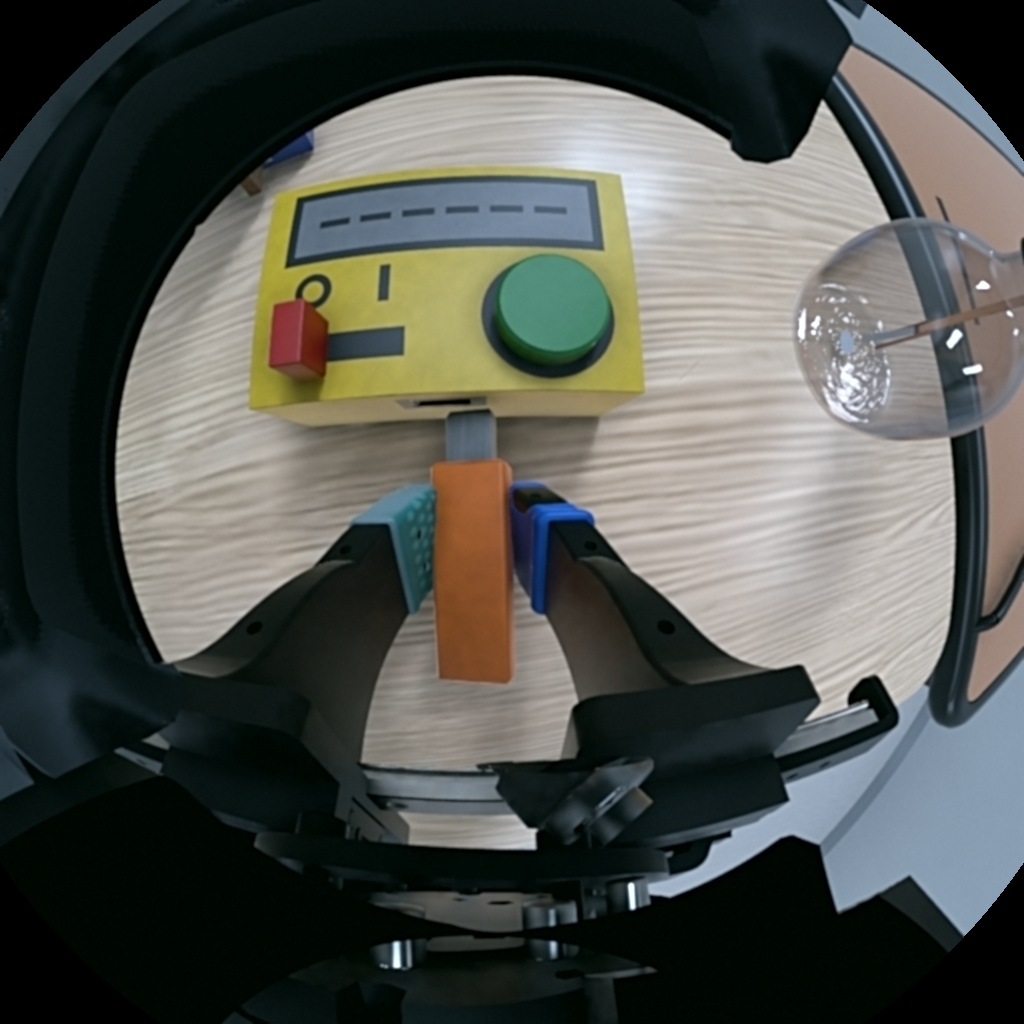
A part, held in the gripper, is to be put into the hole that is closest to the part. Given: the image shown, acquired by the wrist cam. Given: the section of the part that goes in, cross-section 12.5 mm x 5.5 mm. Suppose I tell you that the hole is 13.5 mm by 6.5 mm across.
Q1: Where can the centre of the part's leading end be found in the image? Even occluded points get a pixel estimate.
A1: (471,411)
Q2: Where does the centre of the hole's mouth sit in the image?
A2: (442,402)
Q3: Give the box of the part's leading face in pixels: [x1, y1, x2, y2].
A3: [445, 406, 496, 416]
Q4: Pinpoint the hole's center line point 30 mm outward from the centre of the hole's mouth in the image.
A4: (445,512)
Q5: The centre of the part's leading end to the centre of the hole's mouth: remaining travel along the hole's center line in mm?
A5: 3.0 mm
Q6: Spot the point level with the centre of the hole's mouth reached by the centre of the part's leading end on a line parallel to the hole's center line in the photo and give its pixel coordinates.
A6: (470,400)
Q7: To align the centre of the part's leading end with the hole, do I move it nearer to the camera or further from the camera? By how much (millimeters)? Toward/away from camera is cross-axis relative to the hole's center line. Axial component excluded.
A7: 2.0 mm further
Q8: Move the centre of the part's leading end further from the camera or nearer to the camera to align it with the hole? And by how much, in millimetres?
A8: 2.0 mm further
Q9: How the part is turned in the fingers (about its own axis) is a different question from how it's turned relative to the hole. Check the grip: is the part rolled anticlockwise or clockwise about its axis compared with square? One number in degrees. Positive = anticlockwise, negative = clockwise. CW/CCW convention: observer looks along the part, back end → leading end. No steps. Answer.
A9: +12
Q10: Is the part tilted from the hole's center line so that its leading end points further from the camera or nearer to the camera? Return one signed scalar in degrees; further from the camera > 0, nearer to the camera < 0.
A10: +7
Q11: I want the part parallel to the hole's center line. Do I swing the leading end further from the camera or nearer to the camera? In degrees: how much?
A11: 7° nearer
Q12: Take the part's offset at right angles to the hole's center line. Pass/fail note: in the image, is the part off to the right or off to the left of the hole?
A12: Off to the right
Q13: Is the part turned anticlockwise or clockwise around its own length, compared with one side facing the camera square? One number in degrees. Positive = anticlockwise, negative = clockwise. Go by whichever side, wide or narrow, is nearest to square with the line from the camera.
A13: +16
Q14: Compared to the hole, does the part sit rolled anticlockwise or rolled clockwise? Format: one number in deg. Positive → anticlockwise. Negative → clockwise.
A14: +14
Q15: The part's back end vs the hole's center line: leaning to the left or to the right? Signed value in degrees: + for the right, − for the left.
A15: -1
